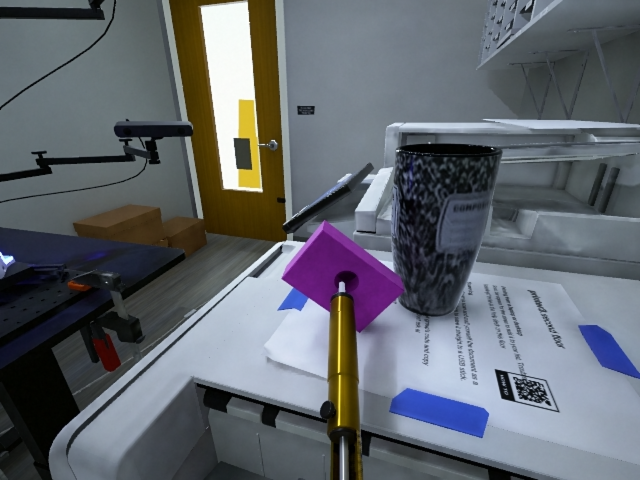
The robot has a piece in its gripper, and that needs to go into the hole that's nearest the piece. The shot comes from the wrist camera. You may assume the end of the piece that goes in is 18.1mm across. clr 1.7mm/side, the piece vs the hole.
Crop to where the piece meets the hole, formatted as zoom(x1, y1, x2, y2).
zoom(290, 260, 390, 360)
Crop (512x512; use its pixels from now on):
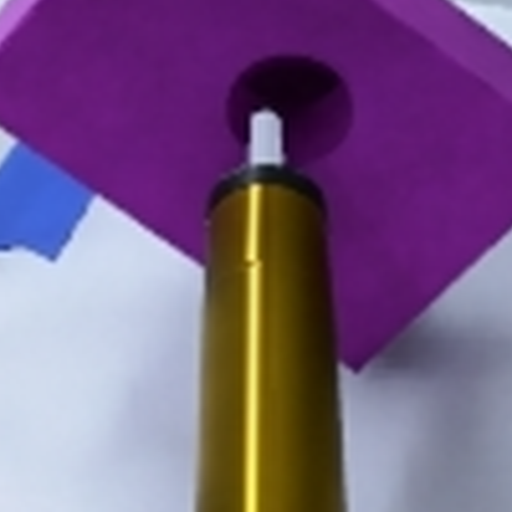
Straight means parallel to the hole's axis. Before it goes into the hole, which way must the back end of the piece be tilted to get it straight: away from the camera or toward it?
The back end must be tilted 10° toward the camera.
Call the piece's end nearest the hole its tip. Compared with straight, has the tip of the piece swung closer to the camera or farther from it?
closer
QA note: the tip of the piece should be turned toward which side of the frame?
Right
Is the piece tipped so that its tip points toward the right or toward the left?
Its tip points toward the left.
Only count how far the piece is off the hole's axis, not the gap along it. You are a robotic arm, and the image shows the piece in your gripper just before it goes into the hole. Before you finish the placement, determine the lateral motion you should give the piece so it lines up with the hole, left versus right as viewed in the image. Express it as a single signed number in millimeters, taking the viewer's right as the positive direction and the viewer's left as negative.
+4.0 mm
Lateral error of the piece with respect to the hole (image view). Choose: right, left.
Left
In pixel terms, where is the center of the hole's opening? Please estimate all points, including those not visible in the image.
(289, 110)
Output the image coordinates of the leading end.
(265, 122)
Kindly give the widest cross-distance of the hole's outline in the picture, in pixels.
128
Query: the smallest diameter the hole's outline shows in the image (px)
110
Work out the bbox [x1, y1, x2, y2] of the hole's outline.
[226, 54, 353, 164]
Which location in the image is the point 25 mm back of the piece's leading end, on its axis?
(266, 229)
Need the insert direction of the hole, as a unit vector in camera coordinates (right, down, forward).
[0.08, -0.39, 0.92]
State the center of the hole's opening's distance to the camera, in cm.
27.3 cm
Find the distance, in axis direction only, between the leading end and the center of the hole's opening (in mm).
3.1
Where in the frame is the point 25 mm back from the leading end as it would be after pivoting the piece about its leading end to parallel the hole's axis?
(262, 207)
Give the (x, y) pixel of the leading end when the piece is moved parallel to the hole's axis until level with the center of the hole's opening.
(265, 112)
